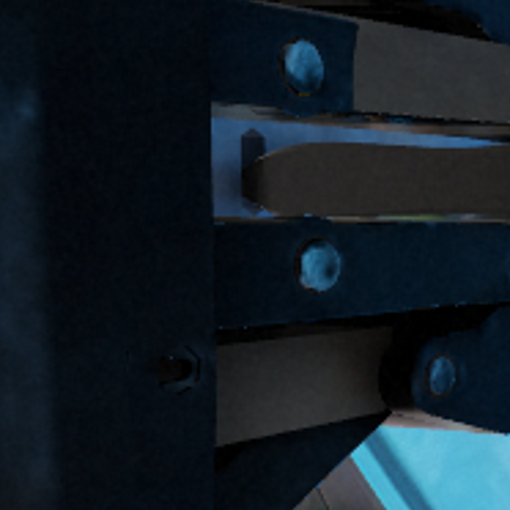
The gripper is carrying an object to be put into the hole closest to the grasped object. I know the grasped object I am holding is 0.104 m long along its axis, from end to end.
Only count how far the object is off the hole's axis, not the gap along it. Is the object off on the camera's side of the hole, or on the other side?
the camera's side
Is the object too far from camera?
No
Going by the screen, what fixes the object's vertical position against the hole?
Bring it higher
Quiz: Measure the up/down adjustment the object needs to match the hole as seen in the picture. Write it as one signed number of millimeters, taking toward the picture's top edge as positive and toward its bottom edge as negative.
+1.7 mm
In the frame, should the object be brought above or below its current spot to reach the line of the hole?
Above
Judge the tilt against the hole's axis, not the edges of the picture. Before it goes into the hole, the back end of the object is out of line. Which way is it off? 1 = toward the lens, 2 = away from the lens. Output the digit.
1
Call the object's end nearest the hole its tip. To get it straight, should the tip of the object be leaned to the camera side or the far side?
Lean it 4° to the camera side.
